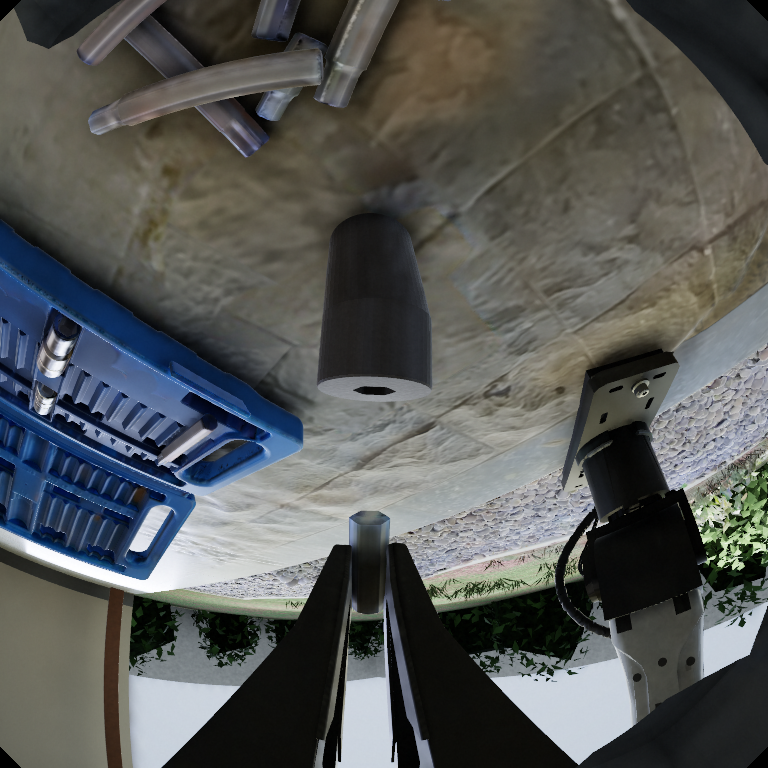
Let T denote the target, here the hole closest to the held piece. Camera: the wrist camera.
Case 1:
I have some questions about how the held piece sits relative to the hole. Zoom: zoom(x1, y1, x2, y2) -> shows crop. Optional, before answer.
zoom(200, 320, 540, 660)
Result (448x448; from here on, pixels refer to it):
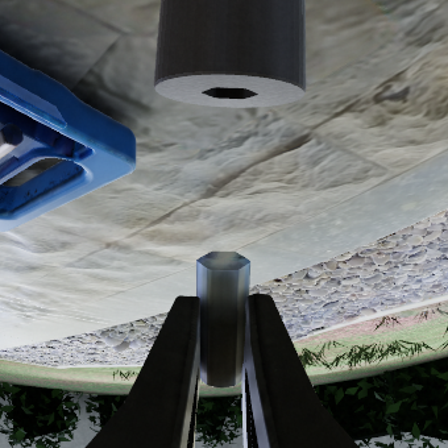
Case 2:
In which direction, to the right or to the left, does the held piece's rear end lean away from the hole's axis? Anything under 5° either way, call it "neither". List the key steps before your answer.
Leading end at (223, 258)
20 mm back along its center line: (221, 341)
If it were straight, that would be at (221, 350)
The difference has a component of 0.7 px to the right
At about 4.74 px/mm, that's 0.7 / 4.74 = 0.1 mm
Its rear end leans asin(0.1 / 20) = 0° that way
Answer: neither
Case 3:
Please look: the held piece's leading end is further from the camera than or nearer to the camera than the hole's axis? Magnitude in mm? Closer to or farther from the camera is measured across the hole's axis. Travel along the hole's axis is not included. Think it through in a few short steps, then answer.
Leading end at (223, 258), hole at (229, 93)
Gap along the axis ≈ 34.8 mm
Pushed straight in, it lands at (229, 91)
Its miss has a component of 2.0 px nearer to the camera
Scale that way ≈ 1.01 px/mm
Offset = 2.0 / 1.01 = 2.0 mm
Answer: 2.0 mm nearer
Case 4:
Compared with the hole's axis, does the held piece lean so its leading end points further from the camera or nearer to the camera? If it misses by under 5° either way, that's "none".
nearer
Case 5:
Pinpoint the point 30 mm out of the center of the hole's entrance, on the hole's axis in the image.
(225, 234)
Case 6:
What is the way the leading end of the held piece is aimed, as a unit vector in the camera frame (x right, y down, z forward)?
[0.03, -1.00, 0.00]
